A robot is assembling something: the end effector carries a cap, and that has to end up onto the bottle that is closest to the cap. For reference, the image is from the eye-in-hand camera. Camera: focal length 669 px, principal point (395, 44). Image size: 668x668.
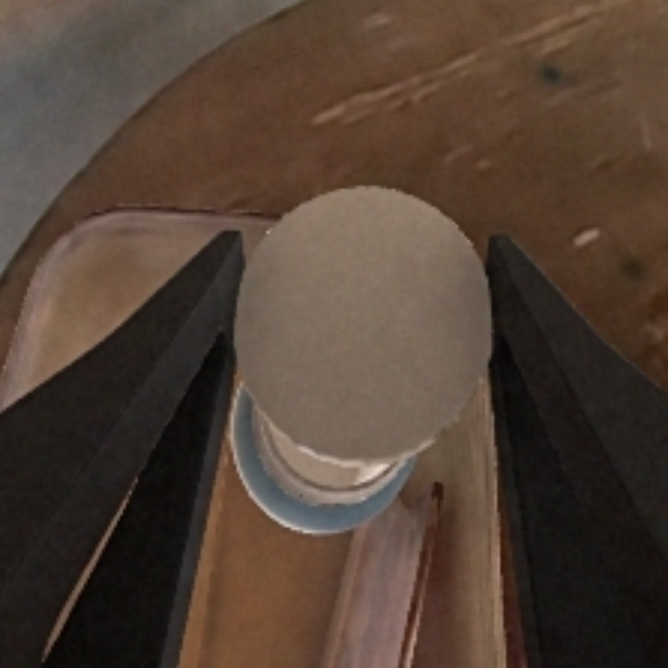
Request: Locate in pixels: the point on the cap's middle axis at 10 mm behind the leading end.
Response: (364, 313)

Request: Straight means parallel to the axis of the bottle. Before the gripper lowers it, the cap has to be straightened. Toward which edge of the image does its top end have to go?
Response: Right

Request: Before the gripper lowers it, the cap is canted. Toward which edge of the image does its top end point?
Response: Left

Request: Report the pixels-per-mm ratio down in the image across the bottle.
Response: 5.3

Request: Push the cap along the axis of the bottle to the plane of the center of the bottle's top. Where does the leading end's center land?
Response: (343, 363)

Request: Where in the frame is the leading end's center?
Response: (364, 327)

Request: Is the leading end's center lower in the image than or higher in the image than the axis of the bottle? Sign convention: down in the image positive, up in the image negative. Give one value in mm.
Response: -7

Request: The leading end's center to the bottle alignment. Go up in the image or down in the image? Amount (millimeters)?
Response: 7 mm down

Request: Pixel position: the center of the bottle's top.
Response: (343, 398)

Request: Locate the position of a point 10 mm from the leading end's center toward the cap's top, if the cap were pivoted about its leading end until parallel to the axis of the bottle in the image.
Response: (372, 314)

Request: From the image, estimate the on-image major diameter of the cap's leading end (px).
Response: 256

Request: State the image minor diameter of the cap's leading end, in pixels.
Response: 238

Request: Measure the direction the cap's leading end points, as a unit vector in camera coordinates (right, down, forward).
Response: [-0.03, 0.57, 0.82]
